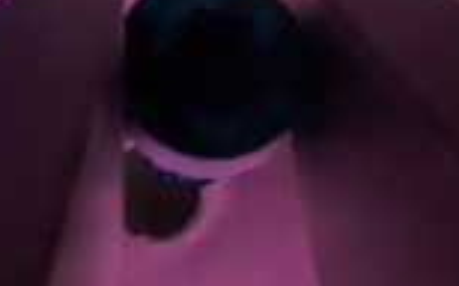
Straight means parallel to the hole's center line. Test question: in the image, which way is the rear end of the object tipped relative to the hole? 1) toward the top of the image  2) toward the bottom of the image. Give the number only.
1

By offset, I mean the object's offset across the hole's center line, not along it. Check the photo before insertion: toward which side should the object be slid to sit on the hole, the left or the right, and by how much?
The left, 2.5 mm

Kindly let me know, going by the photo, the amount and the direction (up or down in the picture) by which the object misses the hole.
Up, 3.8 mm

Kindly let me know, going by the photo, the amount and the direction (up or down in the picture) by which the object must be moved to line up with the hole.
Down, 3.8 mm
